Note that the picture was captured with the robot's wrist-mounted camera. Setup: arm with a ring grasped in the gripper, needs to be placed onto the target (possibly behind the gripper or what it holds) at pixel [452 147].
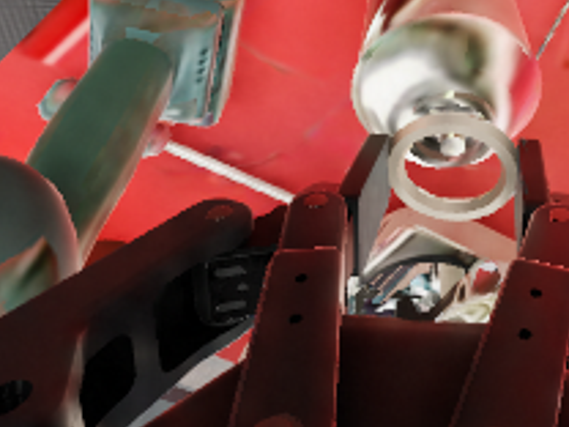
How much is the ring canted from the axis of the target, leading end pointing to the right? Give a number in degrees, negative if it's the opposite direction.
8
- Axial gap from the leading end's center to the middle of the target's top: 5.8 mm
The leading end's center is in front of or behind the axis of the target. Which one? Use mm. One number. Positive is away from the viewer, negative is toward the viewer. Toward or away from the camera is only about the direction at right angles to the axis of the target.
0.4
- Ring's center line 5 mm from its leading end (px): [452, 173]
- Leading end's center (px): [453, 161]
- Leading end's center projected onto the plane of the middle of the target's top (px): [452, 147]
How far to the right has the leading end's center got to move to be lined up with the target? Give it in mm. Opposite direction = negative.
0.0
